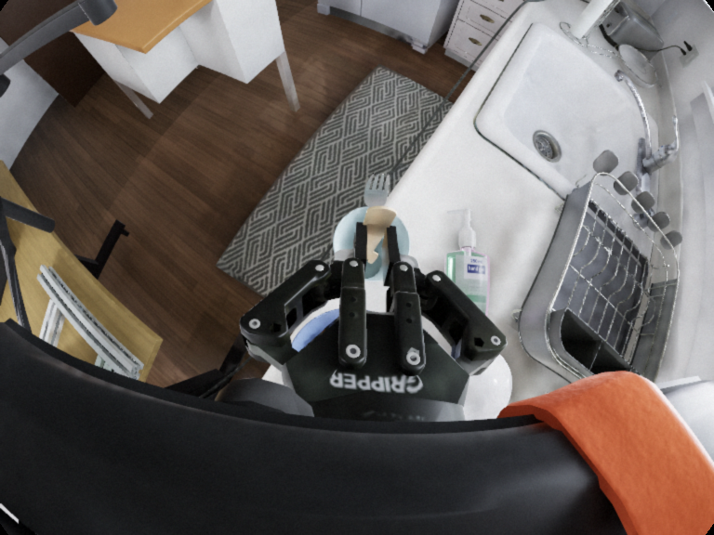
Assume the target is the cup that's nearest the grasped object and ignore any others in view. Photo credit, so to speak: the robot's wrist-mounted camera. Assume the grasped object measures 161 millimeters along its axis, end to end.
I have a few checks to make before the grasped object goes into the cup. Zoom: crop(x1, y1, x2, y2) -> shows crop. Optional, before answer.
crop(280, 150, 500, 370)
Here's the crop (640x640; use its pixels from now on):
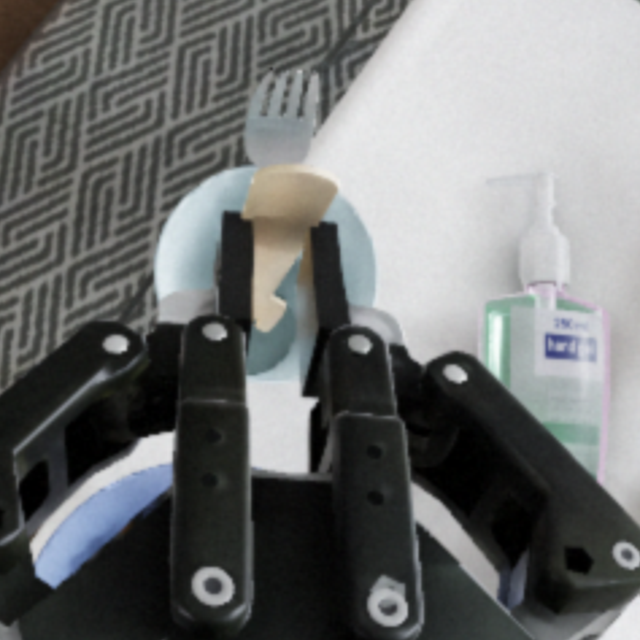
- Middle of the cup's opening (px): (268, 270)
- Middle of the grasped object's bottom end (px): (233, 326)
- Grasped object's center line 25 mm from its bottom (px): (239, 312)
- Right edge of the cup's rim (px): (375, 272)
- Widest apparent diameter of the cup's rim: 217 px
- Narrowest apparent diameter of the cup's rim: 207 px
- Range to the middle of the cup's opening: 34.4 cm
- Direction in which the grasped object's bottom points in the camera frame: [-0.07, 0.17, 0.98]
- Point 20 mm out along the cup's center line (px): (273, 257)
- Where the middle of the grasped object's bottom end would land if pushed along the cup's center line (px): (231, 332)
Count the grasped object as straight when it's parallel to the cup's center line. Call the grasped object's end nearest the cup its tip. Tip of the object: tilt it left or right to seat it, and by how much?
Right by 1.9°
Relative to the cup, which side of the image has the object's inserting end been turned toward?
Left
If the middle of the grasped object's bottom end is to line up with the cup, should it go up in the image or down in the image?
Up
